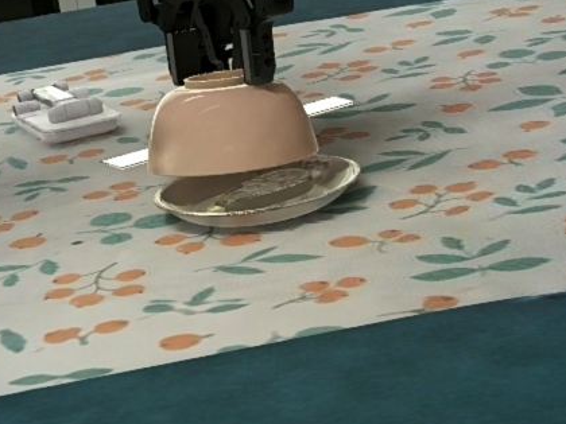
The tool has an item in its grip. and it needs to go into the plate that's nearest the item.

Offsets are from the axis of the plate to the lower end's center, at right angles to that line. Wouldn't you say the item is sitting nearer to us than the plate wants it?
No
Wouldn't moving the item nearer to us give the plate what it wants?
Yes
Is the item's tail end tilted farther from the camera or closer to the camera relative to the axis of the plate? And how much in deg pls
farther, 5.7°
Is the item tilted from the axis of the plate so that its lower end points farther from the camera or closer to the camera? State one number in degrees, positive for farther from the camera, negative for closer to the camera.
-5.7
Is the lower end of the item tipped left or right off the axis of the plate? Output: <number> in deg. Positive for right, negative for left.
-1.5
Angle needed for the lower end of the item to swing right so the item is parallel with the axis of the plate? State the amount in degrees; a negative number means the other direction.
1.5
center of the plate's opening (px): x=257, y=182
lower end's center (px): x=233, y=160
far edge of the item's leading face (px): x=231, y=147
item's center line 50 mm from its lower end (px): x=224, y=88
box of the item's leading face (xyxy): [147, 144, 318, 177]
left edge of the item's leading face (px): x=147, y=170
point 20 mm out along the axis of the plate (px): x=252, y=154
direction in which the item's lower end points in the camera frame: [0.12, 0.97, 0.23]
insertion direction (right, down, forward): [0.14, 0.94, 0.32]
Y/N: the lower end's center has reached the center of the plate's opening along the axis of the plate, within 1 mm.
no
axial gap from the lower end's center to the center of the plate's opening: 12.0 mm
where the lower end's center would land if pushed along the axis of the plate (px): x=235, y=176
